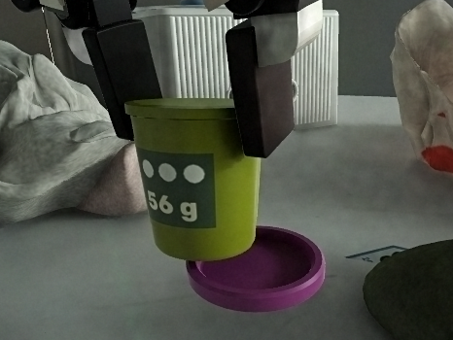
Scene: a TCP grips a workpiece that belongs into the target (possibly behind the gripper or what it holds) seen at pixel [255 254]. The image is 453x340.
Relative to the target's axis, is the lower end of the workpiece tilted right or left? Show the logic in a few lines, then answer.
Lower end at [205, 239]
30 mm back along its center line: [203, 160]
If it were straight, that would be at [200, 161]
The difference has a component of 2.8 px right
At about 2.92 px/mm, that's 2.8 / 2.92 = 1.0 mm
Its upper end leans asin(1.0 / 30) = 2° that way, so its lower end points left
Answer: Left
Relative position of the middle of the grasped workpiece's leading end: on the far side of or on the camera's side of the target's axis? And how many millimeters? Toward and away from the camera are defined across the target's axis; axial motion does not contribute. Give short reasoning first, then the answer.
Lower end at [205, 239], target at [255, 254]
Gap along the axis ≈ 3.7 mm
Pushed straight in, it lands at [205, 248]
Its miss has a component of 8.4 px away from the camera
Scale that way ≈ 1.33 px/mm
Offset = 8.4 / 1.33 = 6.3 mm
Answer: 6.3 mm to the far side
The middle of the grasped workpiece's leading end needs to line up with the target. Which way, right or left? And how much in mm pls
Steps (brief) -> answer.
Lower end at [205, 239], target at [255, 254]
Gap along the axis ≈ 3.7 mm
Pushed straight in, it lands at [205, 248]
Its miss has a component of 48.8 px left
Scale that way ≈ 2.71 px/mm
Offset = 48.8 / 2.71 = 18.0 mm
Answer: 18.0 mm right
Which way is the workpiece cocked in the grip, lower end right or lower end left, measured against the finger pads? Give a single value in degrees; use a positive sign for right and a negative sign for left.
0
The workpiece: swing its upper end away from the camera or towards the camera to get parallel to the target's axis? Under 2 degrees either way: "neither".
Towards
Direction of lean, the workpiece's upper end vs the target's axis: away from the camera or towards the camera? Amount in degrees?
4 degrees away
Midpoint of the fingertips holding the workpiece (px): [200, 143]
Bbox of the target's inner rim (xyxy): [197, 229, 314, 287]
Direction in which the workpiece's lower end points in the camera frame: [-0.01, 0.94, 0.33]
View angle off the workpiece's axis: 67 degrees
